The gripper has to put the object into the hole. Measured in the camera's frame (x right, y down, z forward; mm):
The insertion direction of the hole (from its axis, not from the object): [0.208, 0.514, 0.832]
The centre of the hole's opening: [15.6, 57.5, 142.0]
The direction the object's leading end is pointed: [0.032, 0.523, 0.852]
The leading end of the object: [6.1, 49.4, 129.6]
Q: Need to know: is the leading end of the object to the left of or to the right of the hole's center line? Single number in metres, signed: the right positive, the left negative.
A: -0.0062
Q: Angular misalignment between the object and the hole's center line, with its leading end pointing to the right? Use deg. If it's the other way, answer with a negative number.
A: -10.1
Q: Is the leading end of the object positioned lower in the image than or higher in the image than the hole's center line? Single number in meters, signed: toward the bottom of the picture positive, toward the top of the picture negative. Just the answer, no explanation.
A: -0.0004
